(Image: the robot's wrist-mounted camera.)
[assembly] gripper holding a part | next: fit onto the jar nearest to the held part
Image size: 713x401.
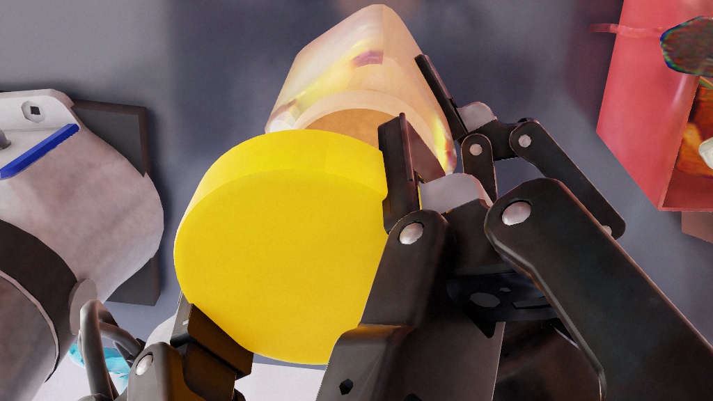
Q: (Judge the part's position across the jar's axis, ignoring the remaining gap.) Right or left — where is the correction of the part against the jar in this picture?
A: Right
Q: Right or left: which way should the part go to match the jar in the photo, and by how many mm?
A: Right, 11.2 mm
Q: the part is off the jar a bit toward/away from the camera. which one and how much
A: toward, 11.3 mm
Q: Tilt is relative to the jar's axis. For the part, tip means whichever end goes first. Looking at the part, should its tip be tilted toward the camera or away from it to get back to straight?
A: away
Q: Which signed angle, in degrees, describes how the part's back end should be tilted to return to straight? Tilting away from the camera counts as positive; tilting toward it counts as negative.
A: -5°
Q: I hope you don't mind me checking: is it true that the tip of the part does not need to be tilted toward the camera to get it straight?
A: Yes
